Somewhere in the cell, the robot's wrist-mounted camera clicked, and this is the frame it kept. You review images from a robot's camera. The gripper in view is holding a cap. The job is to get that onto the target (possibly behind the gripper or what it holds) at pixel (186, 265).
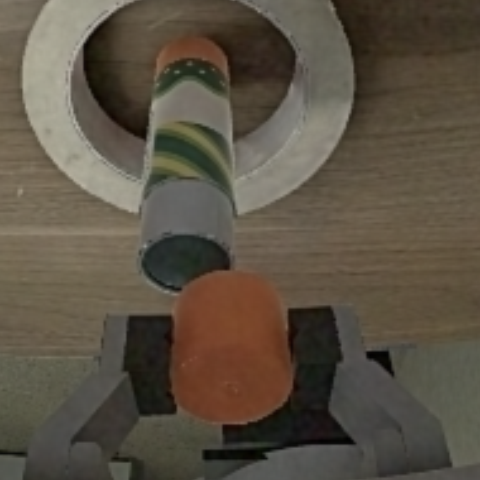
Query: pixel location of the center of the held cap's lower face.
[228, 313]
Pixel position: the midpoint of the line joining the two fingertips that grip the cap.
[230, 323]
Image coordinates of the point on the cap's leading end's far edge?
[227, 352]
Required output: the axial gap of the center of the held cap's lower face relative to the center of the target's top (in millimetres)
11.2
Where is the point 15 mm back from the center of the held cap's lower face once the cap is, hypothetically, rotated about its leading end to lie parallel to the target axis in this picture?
[229, 365]
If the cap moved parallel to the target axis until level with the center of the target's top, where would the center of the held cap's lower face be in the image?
[227, 278]
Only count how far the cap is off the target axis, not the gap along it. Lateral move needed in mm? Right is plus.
-10.2 mm
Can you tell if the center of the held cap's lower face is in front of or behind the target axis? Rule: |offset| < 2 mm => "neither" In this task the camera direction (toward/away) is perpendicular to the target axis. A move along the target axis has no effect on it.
Behind
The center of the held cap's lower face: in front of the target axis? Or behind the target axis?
Behind
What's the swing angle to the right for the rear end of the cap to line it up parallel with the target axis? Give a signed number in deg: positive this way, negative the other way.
0
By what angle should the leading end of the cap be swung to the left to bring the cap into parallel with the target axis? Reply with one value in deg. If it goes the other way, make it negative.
0
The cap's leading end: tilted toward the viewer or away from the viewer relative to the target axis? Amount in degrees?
11 deg away
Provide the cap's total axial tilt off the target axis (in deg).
11
